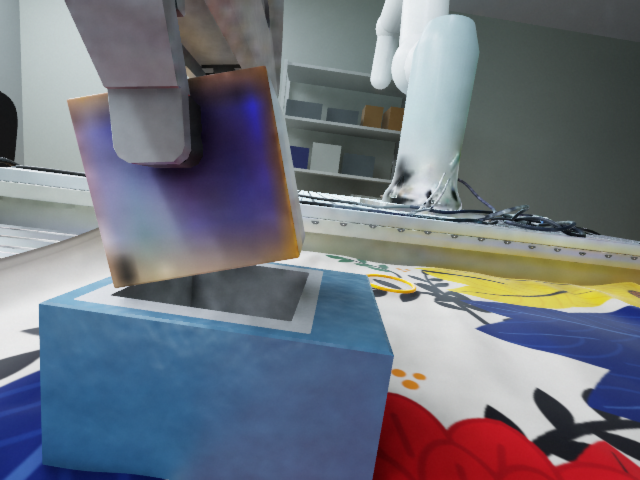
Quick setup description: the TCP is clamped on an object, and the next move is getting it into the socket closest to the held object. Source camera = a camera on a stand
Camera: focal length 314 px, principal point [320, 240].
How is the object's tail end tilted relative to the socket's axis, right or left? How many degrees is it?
15 degrees left

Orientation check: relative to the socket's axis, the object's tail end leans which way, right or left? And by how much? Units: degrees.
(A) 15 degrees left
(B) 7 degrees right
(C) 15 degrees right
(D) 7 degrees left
A

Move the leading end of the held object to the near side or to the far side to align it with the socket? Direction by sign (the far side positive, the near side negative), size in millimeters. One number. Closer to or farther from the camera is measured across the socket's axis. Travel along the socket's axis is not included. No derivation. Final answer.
0.9

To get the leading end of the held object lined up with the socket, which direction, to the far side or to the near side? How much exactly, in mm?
0.9 mm to the far side

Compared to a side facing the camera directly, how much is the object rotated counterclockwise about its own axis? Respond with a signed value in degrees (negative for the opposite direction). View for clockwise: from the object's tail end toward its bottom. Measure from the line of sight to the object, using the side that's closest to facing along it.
-16

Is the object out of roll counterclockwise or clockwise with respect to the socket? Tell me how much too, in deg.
4 degrees counterclockwise

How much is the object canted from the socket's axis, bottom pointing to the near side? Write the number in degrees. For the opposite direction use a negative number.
7
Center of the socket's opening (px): [231, 281]
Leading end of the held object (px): [231, 257]
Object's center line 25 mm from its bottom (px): [218, 195]
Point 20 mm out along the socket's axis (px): [234, 234]
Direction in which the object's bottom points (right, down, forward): [0.16, 0.98, 0.12]
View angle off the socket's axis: 72 degrees
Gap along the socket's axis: 10.6 mm
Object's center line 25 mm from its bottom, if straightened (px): [236, 195]
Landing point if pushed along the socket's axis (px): [229, 282]
